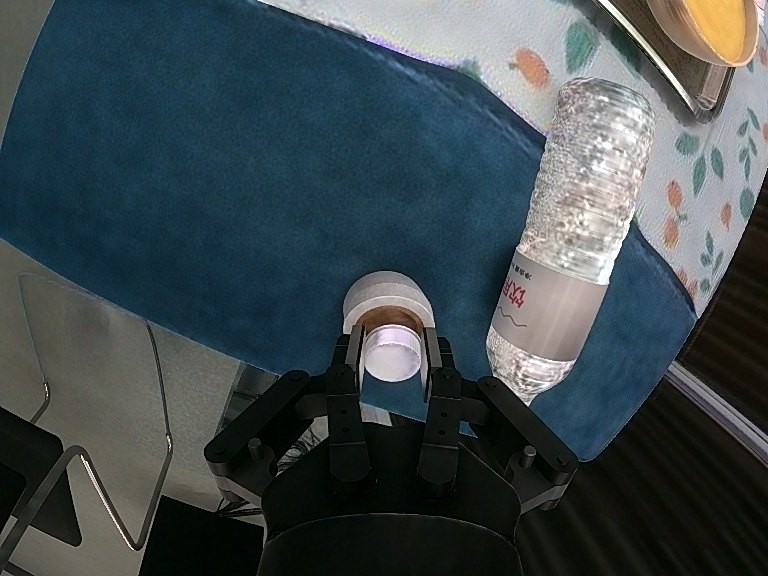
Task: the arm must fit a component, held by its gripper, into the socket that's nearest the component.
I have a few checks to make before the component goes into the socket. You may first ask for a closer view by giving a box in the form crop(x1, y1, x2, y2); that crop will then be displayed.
crop(330, 270, 450, 390)
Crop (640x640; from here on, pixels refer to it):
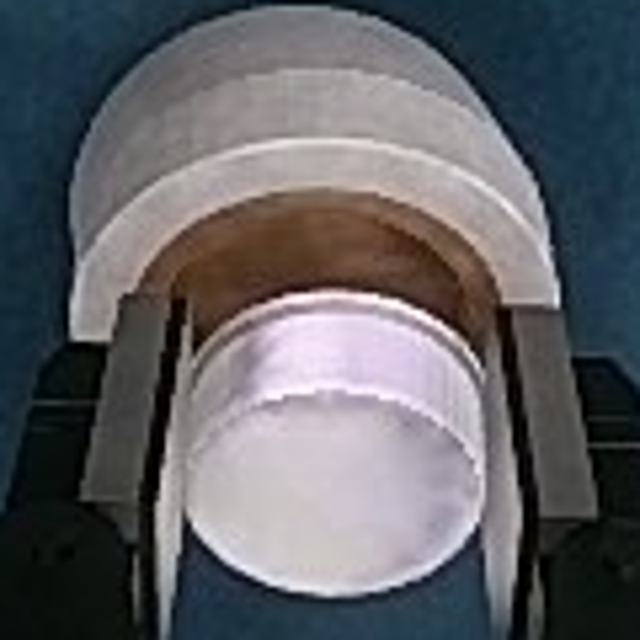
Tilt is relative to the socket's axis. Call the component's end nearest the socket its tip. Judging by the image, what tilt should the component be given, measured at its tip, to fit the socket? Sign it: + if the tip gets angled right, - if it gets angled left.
-3°
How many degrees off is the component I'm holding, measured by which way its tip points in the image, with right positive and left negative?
3°
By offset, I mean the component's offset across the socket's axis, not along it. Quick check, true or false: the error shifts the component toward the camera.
False
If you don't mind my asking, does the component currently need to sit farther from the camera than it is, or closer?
closer
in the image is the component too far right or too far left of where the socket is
too far right
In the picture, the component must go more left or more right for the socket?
More left
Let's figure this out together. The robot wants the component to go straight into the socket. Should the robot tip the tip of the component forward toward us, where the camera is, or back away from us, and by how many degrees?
Forward toward us, 3 degrees.
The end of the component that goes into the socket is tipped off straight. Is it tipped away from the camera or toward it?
away
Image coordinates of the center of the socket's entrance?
(315, 332)
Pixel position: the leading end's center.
(336, 405)
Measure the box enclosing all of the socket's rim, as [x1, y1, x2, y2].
[158, 213, 472, 439]
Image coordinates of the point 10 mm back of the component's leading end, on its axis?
(334, 474)
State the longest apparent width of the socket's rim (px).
314 px
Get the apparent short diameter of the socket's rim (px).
225 px
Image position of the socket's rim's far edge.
(321, 439)
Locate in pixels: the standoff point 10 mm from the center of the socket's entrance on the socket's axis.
(318, 400)
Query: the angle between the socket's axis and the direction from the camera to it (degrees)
44°
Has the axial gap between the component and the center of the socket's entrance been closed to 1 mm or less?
No
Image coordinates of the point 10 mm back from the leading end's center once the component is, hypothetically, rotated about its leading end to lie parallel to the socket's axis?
(339, 477)
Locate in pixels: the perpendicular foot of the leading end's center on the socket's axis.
(318, 393)
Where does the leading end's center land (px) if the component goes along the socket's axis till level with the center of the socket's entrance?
(332, 344)
